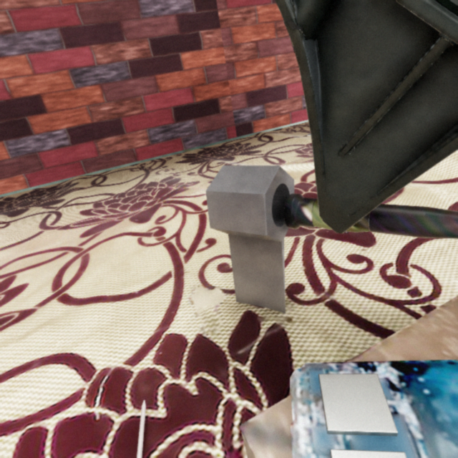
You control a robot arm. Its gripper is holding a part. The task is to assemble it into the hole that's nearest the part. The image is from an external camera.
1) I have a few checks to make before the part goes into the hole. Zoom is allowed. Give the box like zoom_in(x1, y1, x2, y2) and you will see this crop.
zoom_in(210, 100, 430, 320)
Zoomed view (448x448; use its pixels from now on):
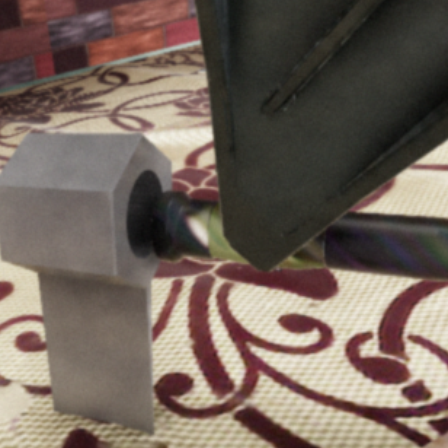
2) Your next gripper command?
Shift the part 2.3 mm up in the image and 6.8 mm towards the camera. Then slide it straight in.
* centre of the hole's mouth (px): (146, 214)
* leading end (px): (164, 225)
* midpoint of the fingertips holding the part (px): (229, 217)
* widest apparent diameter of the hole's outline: 89 px
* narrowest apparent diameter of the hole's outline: 36 px
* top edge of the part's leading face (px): (167, 189)
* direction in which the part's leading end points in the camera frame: [-0.83, -0.11, 0.54]
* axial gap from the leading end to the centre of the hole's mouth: 2.2 mm
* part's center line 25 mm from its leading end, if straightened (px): (267, 234)
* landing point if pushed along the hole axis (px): (156, 224)
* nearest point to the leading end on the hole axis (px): (154, 215)
